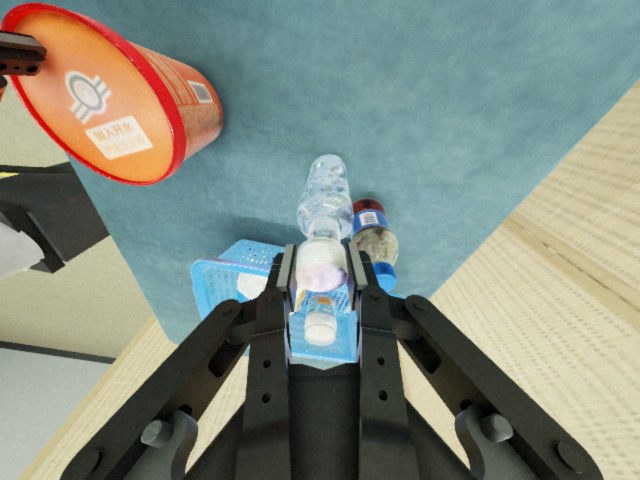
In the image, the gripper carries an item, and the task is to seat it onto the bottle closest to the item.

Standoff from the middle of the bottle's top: 25.9 mm
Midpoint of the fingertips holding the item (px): (321, 260)
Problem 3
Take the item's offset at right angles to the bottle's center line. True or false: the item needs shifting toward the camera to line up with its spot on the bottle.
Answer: False
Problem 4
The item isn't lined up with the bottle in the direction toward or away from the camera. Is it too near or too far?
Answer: Too near
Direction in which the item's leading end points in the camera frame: [-0.02, -0.70, 0.71]
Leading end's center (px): (321, 254)
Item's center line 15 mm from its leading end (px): (321, 272)
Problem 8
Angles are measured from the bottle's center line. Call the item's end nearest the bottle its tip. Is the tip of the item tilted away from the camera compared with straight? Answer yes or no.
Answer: no
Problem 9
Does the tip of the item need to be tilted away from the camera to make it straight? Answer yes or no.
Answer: yes
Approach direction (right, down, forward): [0.06, -0.60, 0.80]
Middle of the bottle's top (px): (323, 240)
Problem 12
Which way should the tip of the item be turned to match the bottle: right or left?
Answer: Right
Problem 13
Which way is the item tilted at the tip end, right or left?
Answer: Left
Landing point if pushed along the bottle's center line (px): (322, 232)
